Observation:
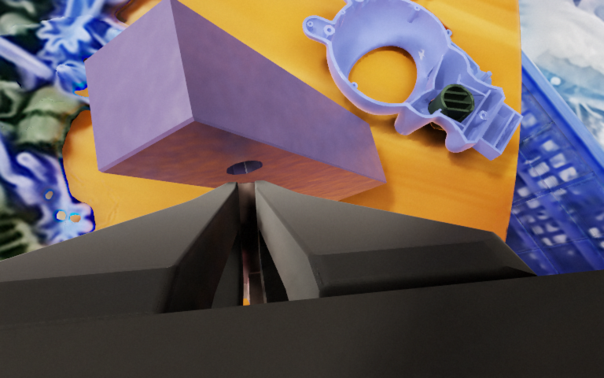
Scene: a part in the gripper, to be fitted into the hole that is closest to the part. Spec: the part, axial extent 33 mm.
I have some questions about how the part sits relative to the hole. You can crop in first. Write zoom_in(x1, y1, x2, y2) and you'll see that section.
zoom_in(160, 90, 360, 290)
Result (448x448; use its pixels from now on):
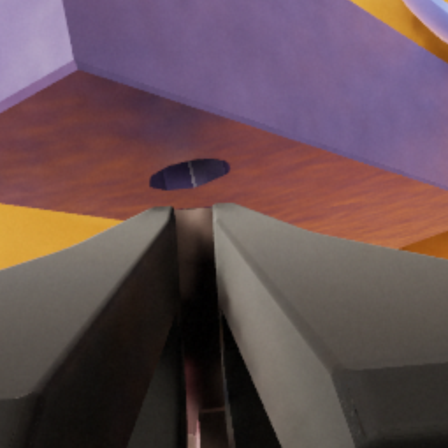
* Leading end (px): (193, 208)
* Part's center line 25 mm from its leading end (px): (206, 415)
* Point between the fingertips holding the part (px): (196, 255)
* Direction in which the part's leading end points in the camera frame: [-0.06, -1.00, -0.04]
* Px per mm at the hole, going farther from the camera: 2.7
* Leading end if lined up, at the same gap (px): (196, 207)
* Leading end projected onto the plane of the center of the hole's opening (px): (186, 175)
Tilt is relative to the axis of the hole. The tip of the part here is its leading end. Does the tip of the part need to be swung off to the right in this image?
No.
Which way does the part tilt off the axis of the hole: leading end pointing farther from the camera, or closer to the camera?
Closer
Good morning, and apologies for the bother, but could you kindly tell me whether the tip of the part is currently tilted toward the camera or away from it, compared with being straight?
Toward
